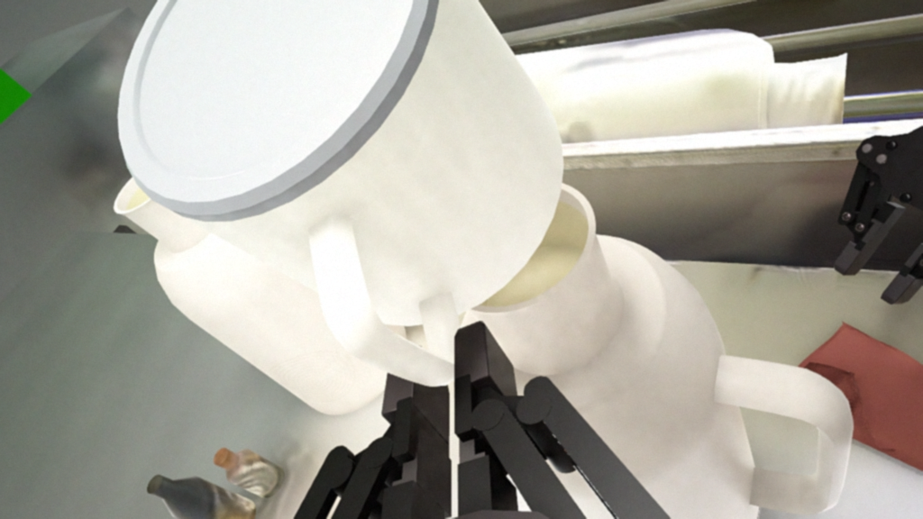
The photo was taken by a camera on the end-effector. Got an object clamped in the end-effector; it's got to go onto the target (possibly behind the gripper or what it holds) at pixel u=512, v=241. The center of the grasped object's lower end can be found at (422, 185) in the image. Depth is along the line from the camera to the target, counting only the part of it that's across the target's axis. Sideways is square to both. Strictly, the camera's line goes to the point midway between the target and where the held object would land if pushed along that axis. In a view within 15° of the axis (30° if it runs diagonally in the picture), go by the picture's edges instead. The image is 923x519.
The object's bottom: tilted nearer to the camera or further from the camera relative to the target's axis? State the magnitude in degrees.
17.5° further
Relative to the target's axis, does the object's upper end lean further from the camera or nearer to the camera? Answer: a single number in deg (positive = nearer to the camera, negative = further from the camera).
17.5
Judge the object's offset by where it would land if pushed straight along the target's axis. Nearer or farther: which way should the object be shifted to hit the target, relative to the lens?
Farther
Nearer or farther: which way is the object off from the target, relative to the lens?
Nearer
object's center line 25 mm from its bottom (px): (381, 147)
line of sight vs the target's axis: 45.5°
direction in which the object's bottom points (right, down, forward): [0.41, 0.31, 0.86]
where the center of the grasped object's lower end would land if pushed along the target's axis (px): (478, 265)
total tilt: 18.9°
